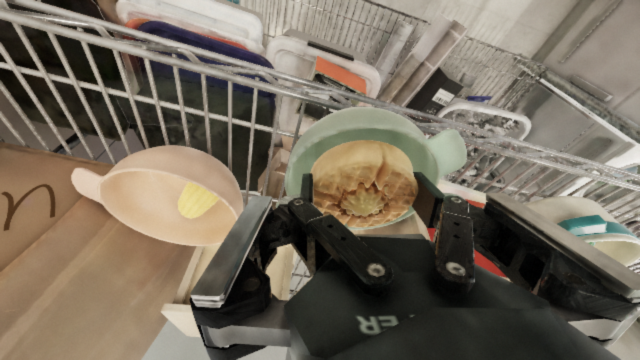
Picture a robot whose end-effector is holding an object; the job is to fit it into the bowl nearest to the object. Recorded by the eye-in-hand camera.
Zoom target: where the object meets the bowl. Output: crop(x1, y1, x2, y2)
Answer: crop(190, 10, 510, 330)
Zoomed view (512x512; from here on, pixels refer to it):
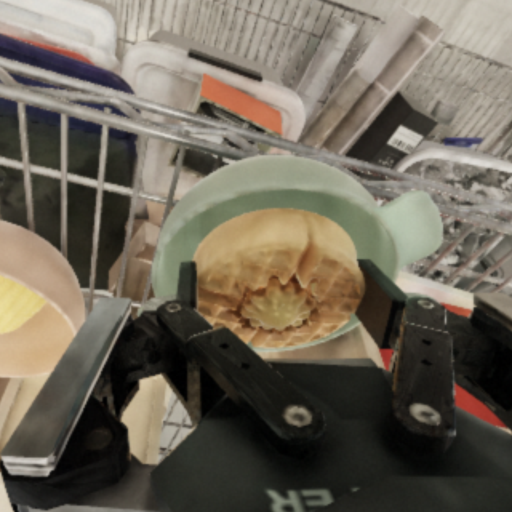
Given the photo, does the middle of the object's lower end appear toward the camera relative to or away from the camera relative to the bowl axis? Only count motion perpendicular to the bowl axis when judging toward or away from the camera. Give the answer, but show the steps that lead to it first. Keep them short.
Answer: Leading end at (271, 267), bowl at (271, 287)
Gap along the axis ≈ 1.9 mm
Pushed straight in, it lands at (271, 265)
Its miss has a component of 22.0 px toward the camera
Scale that way ≈ 1.4 px/mm
Offset = 22.0 / 1.4 = 15.7 mm
Answer: toward
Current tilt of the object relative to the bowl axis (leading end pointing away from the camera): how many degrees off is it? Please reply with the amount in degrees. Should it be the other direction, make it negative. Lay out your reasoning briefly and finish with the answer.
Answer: Leading end at (271, 267)
30 mm back along its center line: (278, 321)
If it were straight, that would be at (278, 320)
The difference has a component of 0.6 px away from the camera
At about 1.44 px/mm, that's 0.6 / 1.44 = 0.4 mm
Its back end leans asin(0.4 / 30) = 1° that way, so its leading end points toward the camera
Answer: -1
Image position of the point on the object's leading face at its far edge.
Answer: (277, 313)
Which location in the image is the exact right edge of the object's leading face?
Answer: (353, 257)
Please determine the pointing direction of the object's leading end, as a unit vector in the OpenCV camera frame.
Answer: [0.02, -0.74, 0.68]
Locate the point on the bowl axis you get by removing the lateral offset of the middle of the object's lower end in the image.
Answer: (271, 290)
